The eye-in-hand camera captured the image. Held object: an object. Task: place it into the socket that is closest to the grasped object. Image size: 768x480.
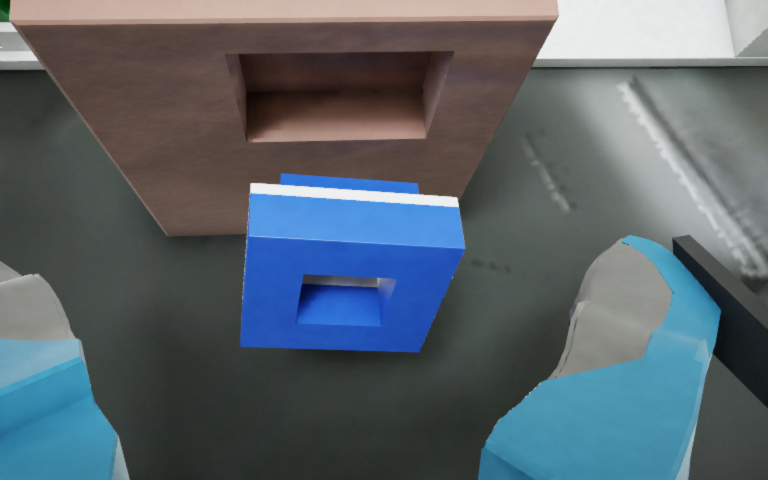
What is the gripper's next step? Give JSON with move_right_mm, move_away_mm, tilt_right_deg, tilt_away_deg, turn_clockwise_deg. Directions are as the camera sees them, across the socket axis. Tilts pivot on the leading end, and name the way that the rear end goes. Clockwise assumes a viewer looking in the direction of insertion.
{"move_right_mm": 0.7, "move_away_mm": -18.6, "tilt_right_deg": 0, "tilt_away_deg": 22, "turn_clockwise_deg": -7}
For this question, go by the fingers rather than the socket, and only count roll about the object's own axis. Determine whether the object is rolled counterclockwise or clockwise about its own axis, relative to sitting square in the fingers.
clockwise
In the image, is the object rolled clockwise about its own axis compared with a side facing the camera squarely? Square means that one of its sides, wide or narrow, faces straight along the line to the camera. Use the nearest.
yes
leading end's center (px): (341, 220)
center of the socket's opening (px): (338, 101)
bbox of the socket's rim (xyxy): [224, 51, 454, 142]
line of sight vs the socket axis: 65°
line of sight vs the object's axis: 52°
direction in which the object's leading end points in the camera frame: [-0.06, -0.80, 0.60]
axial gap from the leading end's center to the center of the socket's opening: 22.0 mm
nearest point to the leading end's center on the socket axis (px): (343, 195)
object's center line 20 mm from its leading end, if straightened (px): (344, 302)
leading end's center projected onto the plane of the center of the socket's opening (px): (337, 134)
